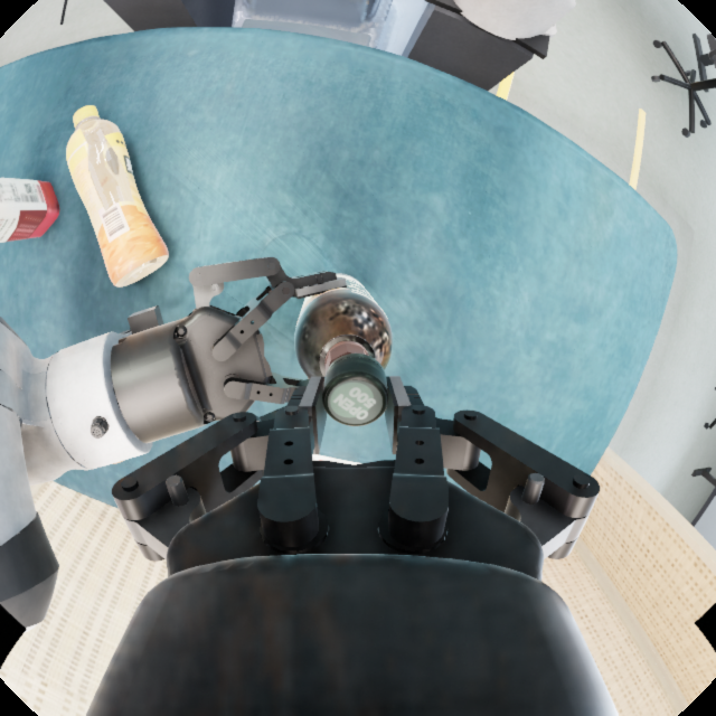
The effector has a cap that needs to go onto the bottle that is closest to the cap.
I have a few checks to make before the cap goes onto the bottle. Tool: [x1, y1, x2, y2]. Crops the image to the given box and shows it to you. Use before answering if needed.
[290, 310, 410, 430]
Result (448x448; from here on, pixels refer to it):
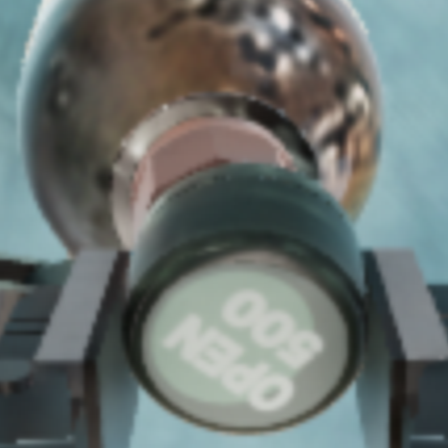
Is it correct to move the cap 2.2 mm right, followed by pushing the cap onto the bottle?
No. That move goes the wrong way. Tilt the cap's back end 8 deg right and 7 deg to the near side, pivoting on its leading end. Shift the cap 2.2 mm left. Then slide it straight on.
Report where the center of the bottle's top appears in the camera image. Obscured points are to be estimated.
(225, 243)
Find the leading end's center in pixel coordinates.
(247, 261)
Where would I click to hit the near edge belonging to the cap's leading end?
(222, 163)
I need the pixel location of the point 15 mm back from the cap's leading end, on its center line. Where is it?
(246, 328)
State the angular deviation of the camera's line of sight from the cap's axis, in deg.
32 deg
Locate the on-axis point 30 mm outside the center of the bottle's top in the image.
(248, 345)
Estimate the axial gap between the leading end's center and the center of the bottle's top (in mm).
7.0 mm
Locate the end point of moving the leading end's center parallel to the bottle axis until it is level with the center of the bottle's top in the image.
(241, 241)
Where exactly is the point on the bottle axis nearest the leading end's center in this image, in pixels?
(230, 263)
